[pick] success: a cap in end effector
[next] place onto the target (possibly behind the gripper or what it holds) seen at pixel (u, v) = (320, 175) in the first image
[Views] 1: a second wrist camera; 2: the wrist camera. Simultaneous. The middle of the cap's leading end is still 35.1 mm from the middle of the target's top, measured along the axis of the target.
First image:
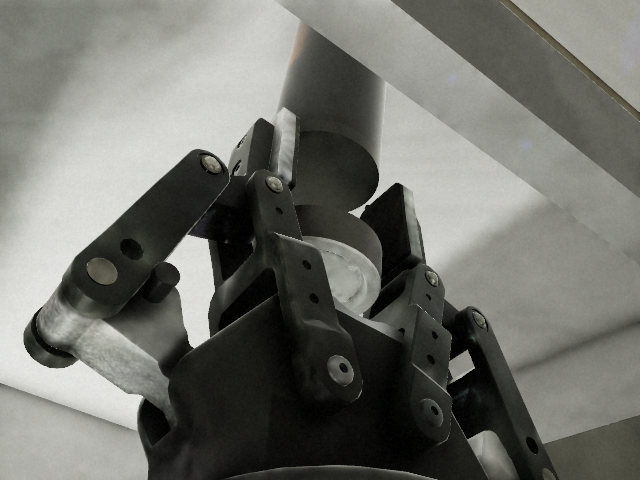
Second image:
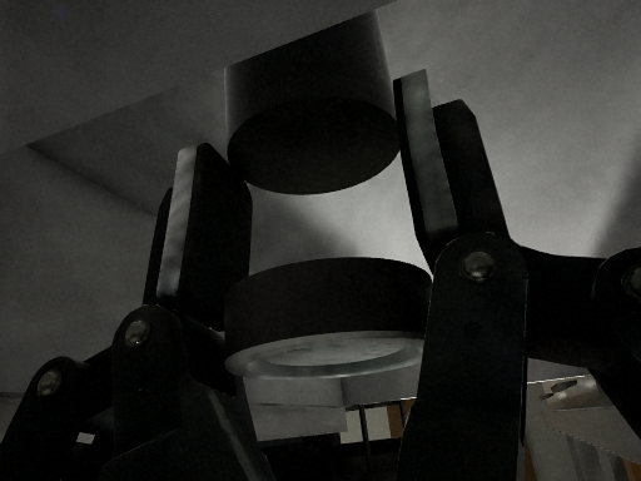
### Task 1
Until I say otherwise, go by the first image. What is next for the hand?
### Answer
Tilt the cap's back end 2° away from the camera, pivoting on its leading end. Move the cap 0.21 cm left and 0.26 cm away from the camera. Then slide it straight on.
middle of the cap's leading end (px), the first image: (316, 251)
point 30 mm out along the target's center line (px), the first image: (310, 242)
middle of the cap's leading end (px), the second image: (328, 296)
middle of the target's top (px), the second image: (315, 153)
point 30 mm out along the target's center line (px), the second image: (329, 276)
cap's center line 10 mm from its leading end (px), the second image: (333, 346)
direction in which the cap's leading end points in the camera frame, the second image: [-0.08, -0.91, 0.41]
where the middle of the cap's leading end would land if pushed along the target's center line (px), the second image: (311, 146)
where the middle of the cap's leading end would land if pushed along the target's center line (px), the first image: (327, 171)

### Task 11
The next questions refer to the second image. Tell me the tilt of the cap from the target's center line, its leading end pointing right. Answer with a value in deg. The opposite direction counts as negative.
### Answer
1
